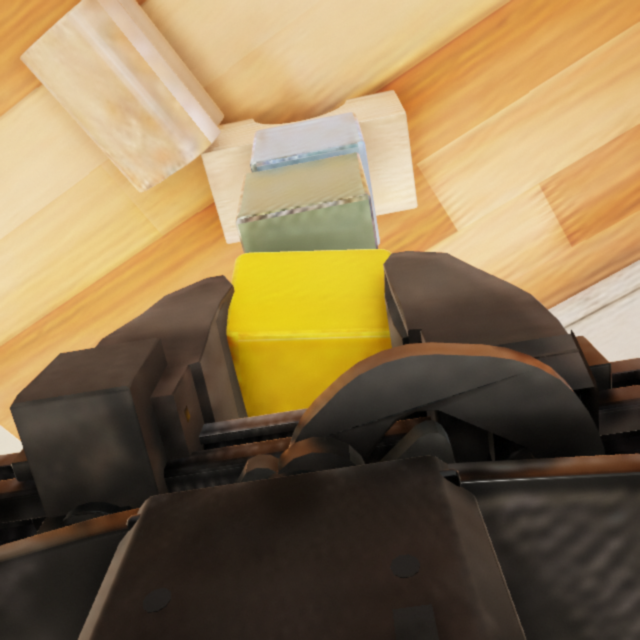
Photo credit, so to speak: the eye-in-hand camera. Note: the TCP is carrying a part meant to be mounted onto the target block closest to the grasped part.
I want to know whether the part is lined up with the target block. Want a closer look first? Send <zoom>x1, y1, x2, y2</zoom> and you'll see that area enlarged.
<zoom>130, 90, 460, 420</zoom>
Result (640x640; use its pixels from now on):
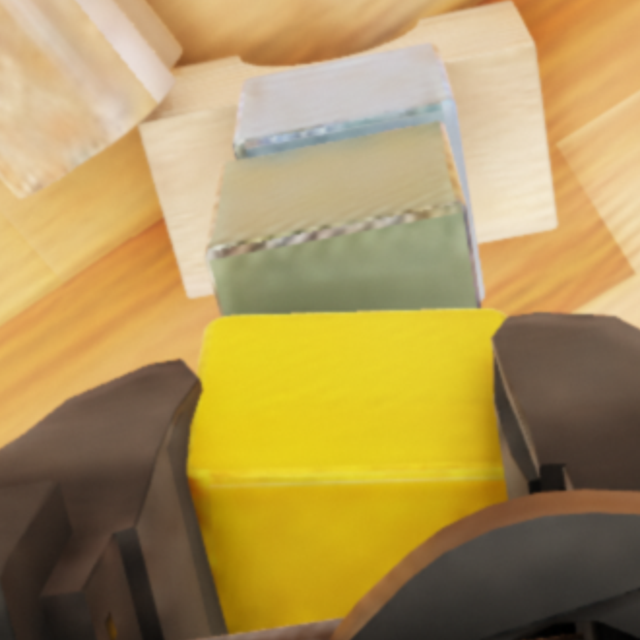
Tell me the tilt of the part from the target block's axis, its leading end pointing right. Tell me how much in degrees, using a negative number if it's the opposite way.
0.4
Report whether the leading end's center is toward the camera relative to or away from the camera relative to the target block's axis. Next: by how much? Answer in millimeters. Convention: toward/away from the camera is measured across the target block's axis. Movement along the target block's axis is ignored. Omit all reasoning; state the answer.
Toward, 1.7 mm
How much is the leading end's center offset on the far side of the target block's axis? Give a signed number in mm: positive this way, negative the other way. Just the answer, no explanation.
-1.7
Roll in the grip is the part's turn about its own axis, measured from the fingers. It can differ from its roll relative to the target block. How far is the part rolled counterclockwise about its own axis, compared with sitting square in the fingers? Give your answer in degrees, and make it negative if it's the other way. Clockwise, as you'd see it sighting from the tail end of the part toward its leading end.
-8.6
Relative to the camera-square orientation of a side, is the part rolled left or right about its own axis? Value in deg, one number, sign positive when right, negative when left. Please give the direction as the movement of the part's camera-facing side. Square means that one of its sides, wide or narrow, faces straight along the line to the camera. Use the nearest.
0.7
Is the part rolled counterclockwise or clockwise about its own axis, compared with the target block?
Clockwise
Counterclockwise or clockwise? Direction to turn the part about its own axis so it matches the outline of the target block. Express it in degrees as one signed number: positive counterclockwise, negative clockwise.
9.6
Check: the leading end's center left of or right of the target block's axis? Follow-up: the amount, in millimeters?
Left, 0.4 mm
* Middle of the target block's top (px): (358,343)
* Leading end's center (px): (360,440)
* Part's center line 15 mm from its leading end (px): (363,525)
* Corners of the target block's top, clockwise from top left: (200,251), (467,200), (502,427), (260,470)
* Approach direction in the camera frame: [-0.03, -0.52, 0.85]
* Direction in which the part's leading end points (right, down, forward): [-0.03, -0.52, 0.86]
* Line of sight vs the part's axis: 30.8°
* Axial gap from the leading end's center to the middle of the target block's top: 24.6 mm
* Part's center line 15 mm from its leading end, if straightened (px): (364,526)
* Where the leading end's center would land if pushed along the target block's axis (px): (354,330)
